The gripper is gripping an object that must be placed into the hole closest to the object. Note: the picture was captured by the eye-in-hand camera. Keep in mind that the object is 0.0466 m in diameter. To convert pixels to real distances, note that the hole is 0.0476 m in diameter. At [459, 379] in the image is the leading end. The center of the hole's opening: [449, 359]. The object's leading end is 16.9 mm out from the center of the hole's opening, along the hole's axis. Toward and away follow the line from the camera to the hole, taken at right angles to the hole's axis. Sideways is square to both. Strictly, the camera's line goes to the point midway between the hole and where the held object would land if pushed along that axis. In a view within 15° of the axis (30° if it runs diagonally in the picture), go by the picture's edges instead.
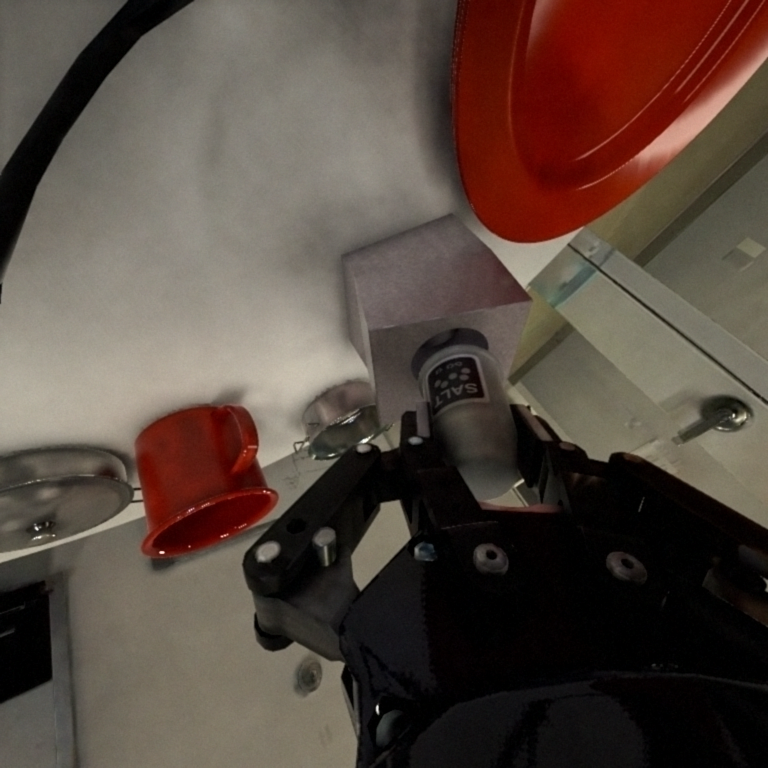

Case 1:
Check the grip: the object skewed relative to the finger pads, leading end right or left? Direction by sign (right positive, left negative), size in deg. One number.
-0.4
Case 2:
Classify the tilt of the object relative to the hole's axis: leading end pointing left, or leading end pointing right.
Right
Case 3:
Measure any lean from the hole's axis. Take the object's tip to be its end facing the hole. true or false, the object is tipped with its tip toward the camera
false
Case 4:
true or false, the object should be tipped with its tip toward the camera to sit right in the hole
true
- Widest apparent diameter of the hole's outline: 82 px
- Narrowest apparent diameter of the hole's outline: 52 px
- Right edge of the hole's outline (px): [487, 342]
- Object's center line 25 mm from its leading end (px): [465, 408]
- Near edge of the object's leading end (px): [446, 346]
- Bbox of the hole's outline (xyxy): [410, 327, 488, 386]
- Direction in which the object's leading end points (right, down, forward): [0.06, -0.58, 0.81]
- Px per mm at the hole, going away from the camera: 1.1
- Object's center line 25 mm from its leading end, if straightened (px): [476, 415]
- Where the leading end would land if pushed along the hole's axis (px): [449, 358]
